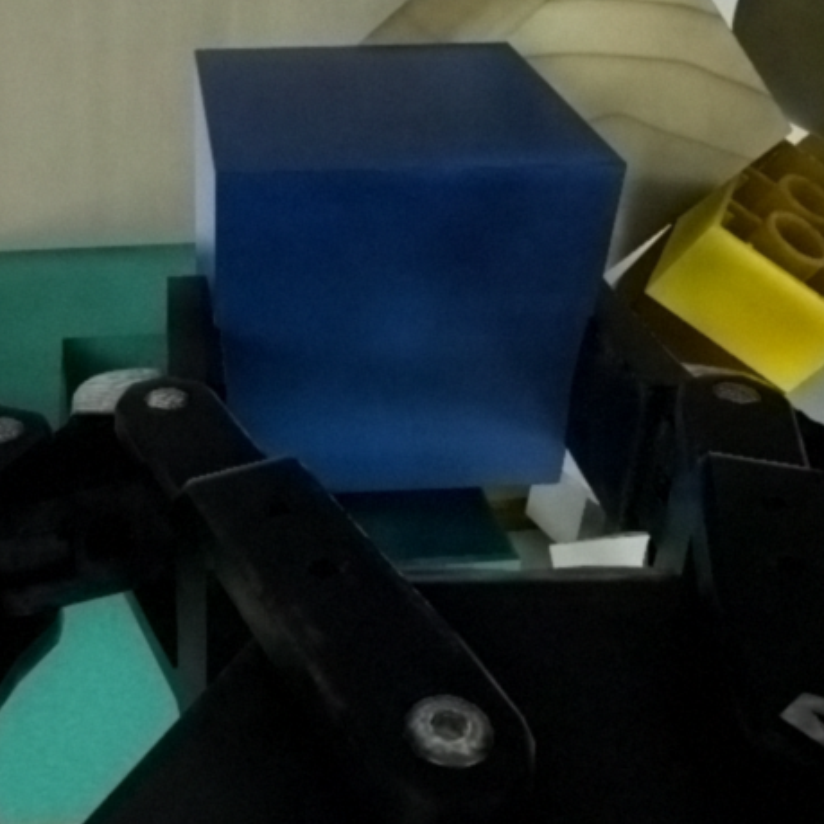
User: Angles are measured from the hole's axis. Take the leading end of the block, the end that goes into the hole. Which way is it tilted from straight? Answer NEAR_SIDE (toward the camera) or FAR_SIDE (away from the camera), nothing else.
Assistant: FAR_SIDE
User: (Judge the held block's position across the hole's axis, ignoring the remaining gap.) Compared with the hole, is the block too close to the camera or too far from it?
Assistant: Too close
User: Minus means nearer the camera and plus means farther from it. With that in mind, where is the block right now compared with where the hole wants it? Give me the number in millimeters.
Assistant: -4 mm
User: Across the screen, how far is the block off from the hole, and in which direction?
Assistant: 25 mm to the right
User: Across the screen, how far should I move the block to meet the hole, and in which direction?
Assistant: 25 mm to the left
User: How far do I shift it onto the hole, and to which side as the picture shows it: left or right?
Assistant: 25 mm to the left
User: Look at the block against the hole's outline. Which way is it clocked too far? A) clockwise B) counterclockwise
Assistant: A
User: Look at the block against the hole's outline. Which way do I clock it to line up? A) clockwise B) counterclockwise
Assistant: B
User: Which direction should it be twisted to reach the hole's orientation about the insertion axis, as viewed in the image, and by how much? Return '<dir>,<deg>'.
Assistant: counterclockwise,2
